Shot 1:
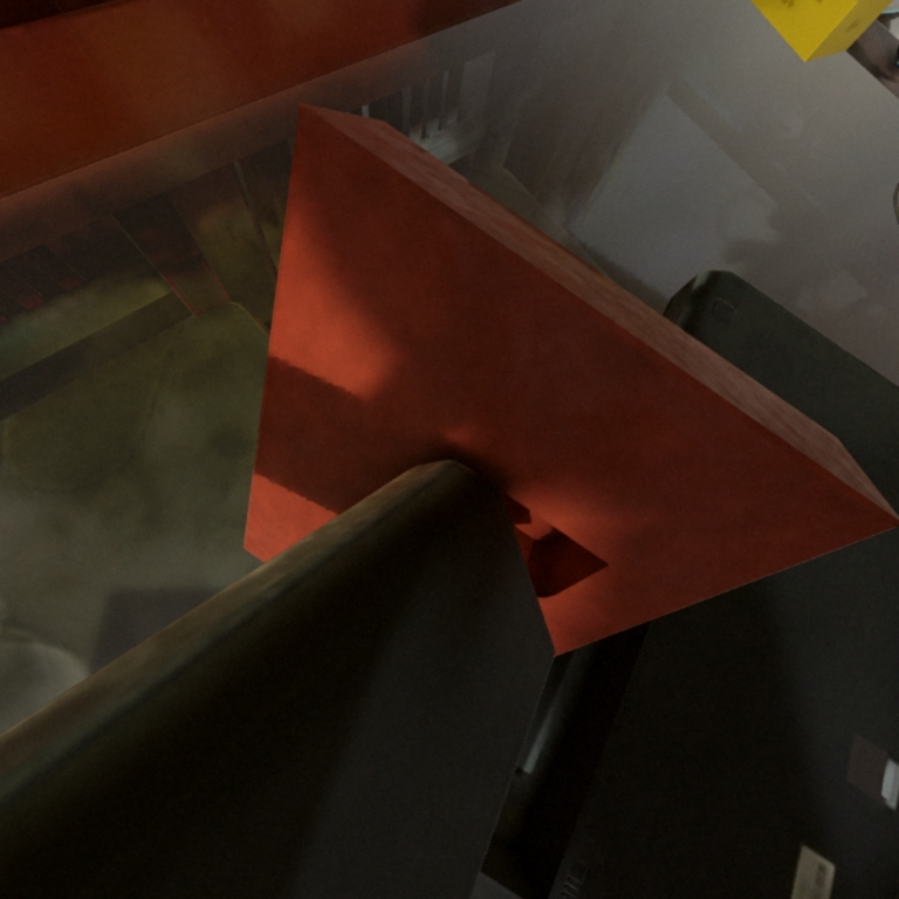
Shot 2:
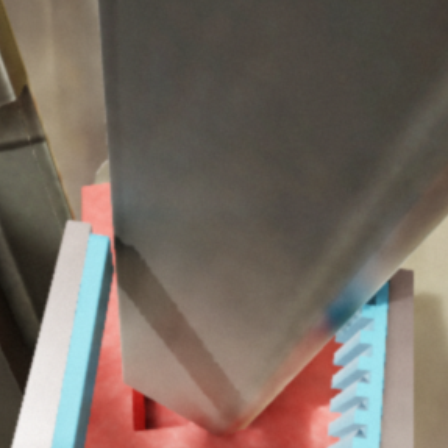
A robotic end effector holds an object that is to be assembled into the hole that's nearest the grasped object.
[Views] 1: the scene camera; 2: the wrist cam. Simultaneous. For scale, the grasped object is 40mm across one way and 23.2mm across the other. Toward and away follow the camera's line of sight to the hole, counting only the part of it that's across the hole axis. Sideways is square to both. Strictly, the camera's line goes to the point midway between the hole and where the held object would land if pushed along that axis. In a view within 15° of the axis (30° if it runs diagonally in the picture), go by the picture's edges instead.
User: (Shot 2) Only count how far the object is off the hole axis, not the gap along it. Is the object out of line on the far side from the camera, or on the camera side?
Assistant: On the camera side, 2.3 mm.
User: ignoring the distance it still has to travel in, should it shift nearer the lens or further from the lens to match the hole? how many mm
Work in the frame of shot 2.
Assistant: further from the lens, 2.3 mm
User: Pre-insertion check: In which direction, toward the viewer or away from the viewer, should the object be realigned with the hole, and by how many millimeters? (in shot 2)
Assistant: Away from the viewer, 2.3 mm
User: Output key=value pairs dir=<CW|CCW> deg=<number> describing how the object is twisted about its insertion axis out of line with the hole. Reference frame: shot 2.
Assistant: dir=CW deg=34
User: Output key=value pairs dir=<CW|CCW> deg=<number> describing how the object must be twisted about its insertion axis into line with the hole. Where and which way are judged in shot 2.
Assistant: dir=CCW deg=34
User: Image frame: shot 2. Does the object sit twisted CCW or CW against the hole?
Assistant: It sits twisted 34° CW.
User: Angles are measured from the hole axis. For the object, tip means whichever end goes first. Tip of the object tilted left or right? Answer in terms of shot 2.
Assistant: Left
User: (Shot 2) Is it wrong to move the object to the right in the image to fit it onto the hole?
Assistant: Yes
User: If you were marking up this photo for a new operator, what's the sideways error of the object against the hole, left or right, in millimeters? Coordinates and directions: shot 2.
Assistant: Right, 1.7 mm
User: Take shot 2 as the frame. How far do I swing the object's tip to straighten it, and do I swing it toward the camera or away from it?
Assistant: 11°, toward the camera
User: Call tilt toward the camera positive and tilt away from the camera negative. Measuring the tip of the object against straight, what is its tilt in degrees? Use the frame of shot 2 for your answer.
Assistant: -11°
